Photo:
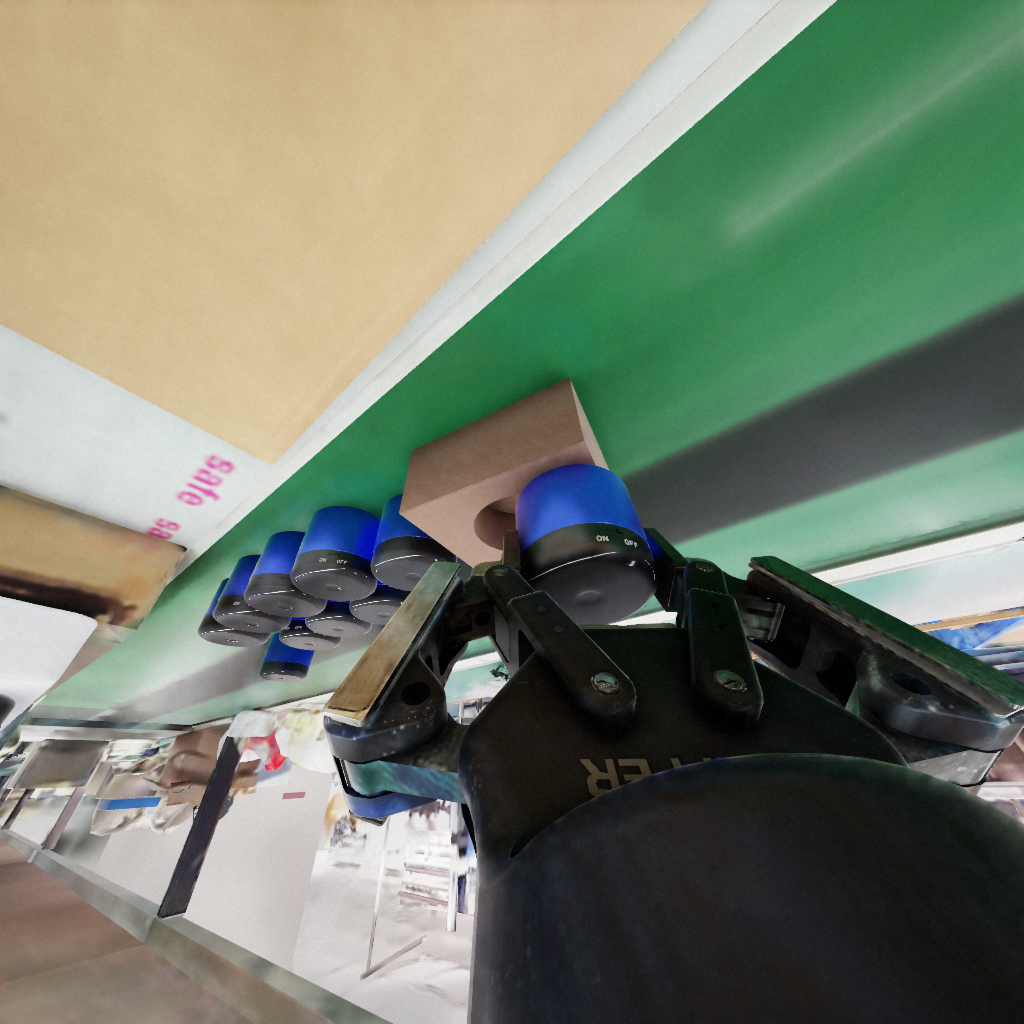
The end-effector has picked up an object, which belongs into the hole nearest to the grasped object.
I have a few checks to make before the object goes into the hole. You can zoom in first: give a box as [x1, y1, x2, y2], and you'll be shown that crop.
[390, 310, 780, 700]
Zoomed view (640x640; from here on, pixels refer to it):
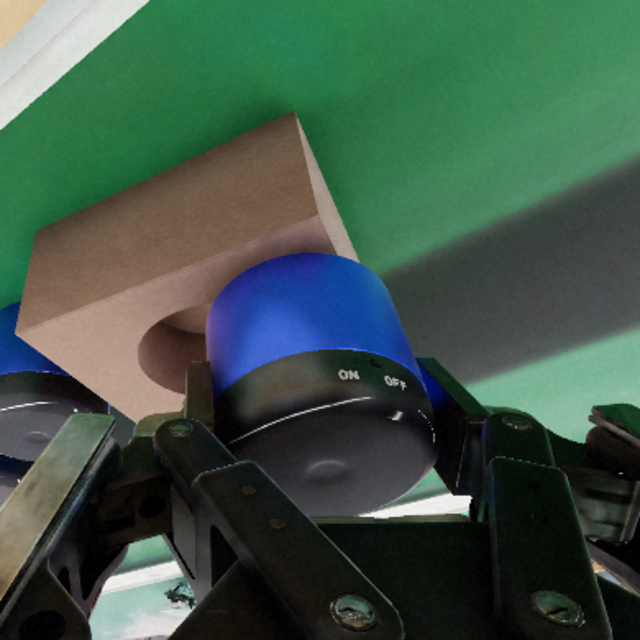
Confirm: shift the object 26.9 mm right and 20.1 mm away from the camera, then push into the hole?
Not yet. That move goes the wrong way. Swing the object's rear end 9 degrees away from the camera, pivoting on its leading end. Move the object 26.9 mm left and 20.1 mm away from the camera. Then push it straight in.
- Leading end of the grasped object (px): (297, 326)
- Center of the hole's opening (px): (221, 356)
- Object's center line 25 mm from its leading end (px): (309, 385)
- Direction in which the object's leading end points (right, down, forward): [-0.01, -0.69, 0.72]
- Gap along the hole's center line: 5.6 mm
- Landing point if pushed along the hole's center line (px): (295, 312)
